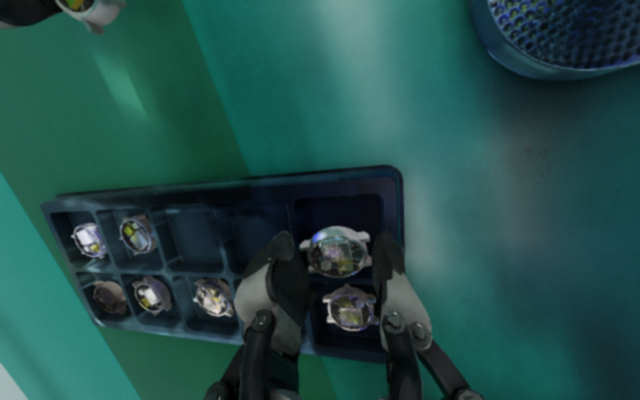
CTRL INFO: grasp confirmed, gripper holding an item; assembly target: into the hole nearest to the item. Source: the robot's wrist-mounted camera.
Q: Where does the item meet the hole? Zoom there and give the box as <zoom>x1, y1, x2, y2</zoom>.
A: <zoom>240, 160, 400, 320</zoom>
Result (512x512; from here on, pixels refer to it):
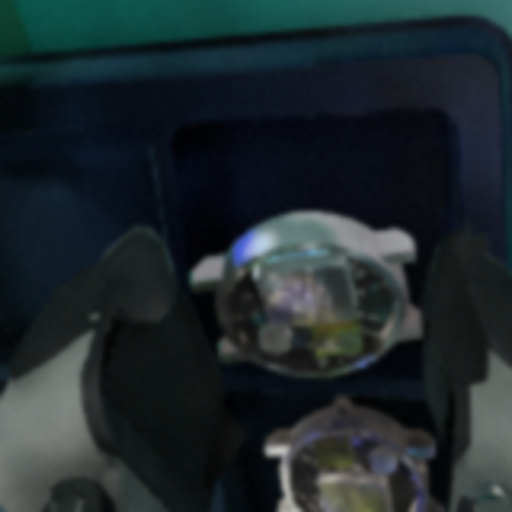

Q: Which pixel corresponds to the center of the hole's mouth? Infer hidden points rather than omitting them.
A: (318, 253)

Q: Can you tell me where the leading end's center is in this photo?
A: (310, 278)

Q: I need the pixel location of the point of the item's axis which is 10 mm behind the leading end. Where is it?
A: (311, 316)

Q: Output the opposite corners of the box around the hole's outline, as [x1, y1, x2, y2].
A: [167, 107, 468, 382]

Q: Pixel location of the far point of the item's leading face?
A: (286, 338)

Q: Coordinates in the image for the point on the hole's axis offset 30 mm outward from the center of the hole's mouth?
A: (295, 325)

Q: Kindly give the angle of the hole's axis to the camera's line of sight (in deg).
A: 27 deg

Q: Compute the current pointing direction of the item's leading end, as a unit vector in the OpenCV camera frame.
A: [0.05, -0.52, 0.86]

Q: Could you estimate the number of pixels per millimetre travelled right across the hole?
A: 4.5

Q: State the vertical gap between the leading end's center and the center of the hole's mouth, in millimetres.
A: 14.7 mm

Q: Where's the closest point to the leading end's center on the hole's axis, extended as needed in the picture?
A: (308, 284)

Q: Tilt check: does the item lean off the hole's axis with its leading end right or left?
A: left

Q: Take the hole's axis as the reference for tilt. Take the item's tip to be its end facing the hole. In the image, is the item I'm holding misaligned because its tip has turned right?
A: No

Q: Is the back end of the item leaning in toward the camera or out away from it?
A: away
